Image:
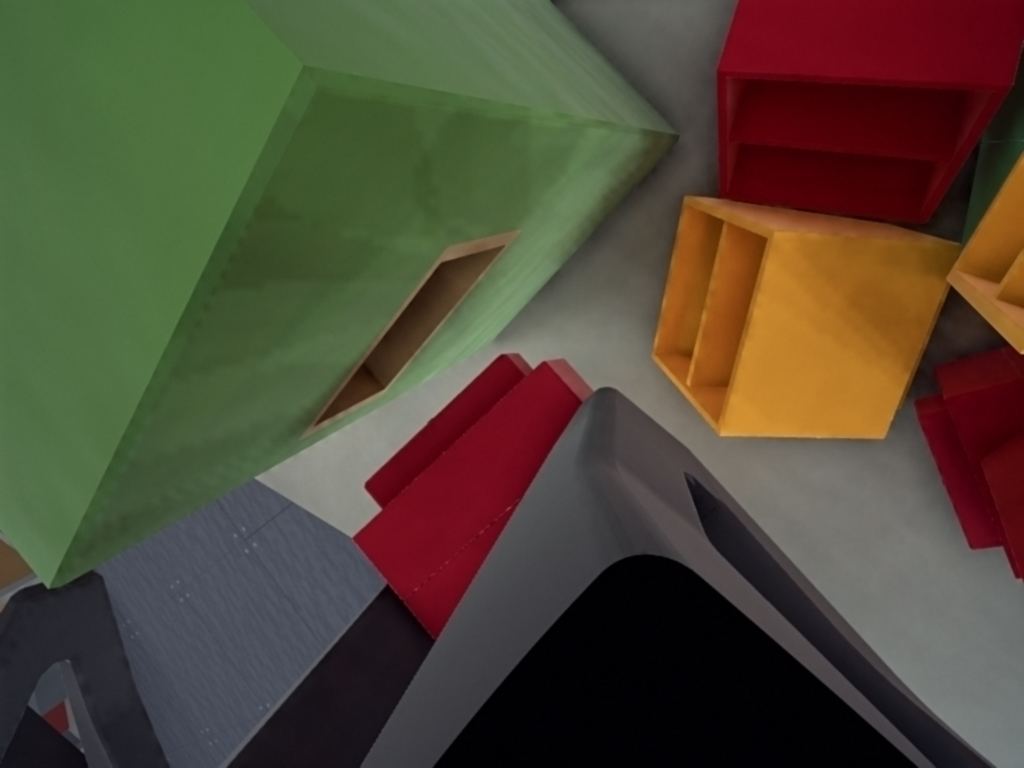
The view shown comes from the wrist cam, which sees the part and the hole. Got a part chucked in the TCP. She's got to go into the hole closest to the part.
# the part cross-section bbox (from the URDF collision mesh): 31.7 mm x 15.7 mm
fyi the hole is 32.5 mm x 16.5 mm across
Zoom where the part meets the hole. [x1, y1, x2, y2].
[200, 180, 630, 610]
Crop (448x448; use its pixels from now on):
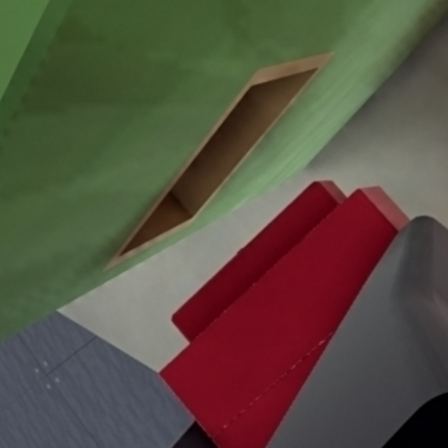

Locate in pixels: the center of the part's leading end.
[250, 246]

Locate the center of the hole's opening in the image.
[216, 164]

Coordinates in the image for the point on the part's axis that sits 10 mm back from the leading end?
[304, 308]

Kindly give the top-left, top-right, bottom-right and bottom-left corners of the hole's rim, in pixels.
[250, 85], [319, 67], [192, 217], [117, 257]

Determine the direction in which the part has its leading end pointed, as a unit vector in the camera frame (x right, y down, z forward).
[-0.66, -0.74, 0.10]

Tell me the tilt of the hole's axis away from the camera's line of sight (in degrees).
77

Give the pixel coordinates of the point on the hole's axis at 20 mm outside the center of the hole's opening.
[319, 279]

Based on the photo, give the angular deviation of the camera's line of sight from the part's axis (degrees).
82

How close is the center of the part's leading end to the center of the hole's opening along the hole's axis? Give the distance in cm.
1.1 cm

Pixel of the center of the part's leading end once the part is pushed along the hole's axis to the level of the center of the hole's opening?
[188, 177]

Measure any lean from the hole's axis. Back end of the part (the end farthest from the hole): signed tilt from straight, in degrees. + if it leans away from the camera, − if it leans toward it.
-2°

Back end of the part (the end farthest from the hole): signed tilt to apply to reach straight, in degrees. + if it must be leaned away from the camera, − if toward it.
2°

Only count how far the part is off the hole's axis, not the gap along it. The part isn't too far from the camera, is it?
No, it isn't.

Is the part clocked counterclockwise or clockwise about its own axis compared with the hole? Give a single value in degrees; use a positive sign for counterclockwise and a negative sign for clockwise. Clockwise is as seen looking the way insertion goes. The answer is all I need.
-20

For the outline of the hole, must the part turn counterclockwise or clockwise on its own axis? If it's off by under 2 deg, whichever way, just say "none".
counterclockwise

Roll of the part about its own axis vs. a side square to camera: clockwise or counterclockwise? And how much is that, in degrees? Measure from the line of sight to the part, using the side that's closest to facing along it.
19 deg counterclockwise

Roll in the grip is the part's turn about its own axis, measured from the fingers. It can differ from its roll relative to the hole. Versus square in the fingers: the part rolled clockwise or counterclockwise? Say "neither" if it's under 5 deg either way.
clockwise

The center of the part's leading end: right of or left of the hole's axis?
left
